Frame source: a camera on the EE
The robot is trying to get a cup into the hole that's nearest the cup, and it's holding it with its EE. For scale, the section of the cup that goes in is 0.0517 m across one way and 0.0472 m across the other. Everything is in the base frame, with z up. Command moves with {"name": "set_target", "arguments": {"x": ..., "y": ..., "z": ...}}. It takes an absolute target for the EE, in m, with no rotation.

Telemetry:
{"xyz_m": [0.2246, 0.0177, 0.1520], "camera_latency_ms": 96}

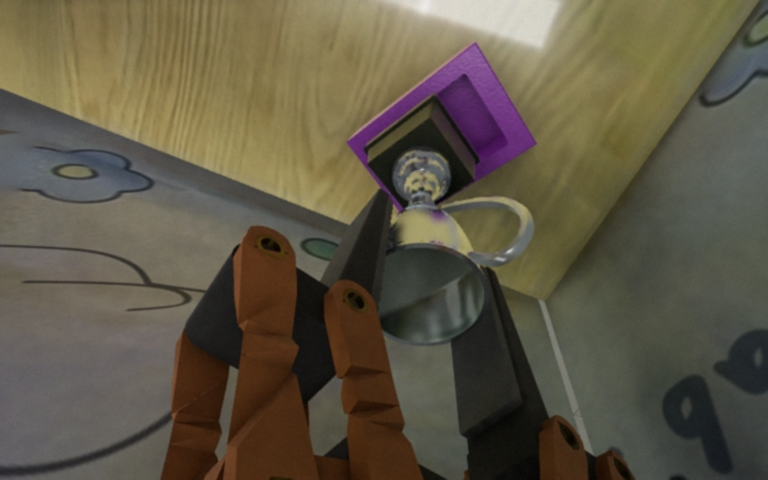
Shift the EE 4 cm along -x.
{"name": "set_target", "arguments": {"x": 0.1846, "y": 0.0177, "z": 0.1520}}
